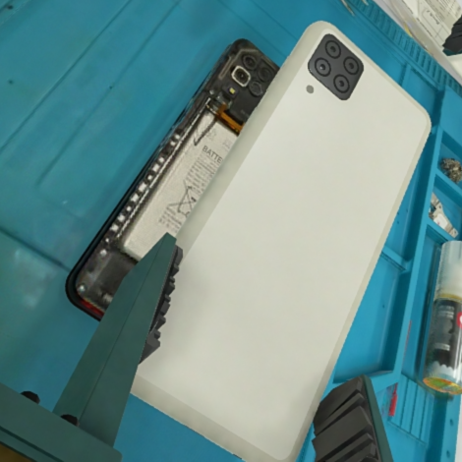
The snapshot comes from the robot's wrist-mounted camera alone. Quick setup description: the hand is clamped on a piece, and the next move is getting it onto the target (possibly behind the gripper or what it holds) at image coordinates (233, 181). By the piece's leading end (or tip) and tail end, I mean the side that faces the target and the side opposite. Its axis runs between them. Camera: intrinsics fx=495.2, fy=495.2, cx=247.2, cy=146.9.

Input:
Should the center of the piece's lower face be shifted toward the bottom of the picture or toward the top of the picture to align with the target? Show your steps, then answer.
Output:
Leading end at [297, 216], target at [233, 181]
Gap along the axis ≈ 38.7 mm
Pushed straight on, it lands at [246, 237]
Its miss has a component of 55.6 px toward the bottom of the picture
Scale that way ≈ 2.14 px/mm
Offset = 55.6 / 2.14 = 26.0 mm
Final answer: up
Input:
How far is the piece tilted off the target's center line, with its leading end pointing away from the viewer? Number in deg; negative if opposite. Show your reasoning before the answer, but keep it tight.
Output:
Leading end at [297, 216]
10 mm back along its center line: [311, 214]
If it were straight, that would be at [313, 210]
The difference has a component of 3.0 px toward the viewer
At about 1.9 px/mm, that's 3.0 / 1.9 = 1.6 mm
Its tail end leans asin(1.6 / 10) = 9° that way, so its leading end points away from the viewer
Final answer: +9
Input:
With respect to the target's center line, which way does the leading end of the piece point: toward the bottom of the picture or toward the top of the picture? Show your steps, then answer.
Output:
Leading end at [297, 216]
10 mm back along its center line: [311, 214]
If it were straight, that would be at [313, 210]
The difference has a component of 2.2 px toward the bottom of the picture
At about 2.62 px/mm, that's 2.2 / 2.62 = 0.8 mm
Its tail end leans asin(0.8 / 10) = 5° that way, so its leading end points toward the top of the picture
Final answer: up
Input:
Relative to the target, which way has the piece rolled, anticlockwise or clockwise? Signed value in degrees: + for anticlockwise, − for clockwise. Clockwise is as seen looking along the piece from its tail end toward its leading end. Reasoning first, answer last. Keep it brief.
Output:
Across its leading end, its midline runs from [189, 427] to [371, 71]
Matched to the target, that would run from [188, 426] to [372, 72]
So it's rolled about 0°
Final answer: 0
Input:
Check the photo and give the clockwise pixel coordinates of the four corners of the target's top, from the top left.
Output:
[241, 31], [336, 115], [221, 392], [63, 290]
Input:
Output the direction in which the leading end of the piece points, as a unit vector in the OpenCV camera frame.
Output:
[-0.45, 0.23, 0.86]
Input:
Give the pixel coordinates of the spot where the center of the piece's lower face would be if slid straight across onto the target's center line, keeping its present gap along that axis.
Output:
[281, 154]
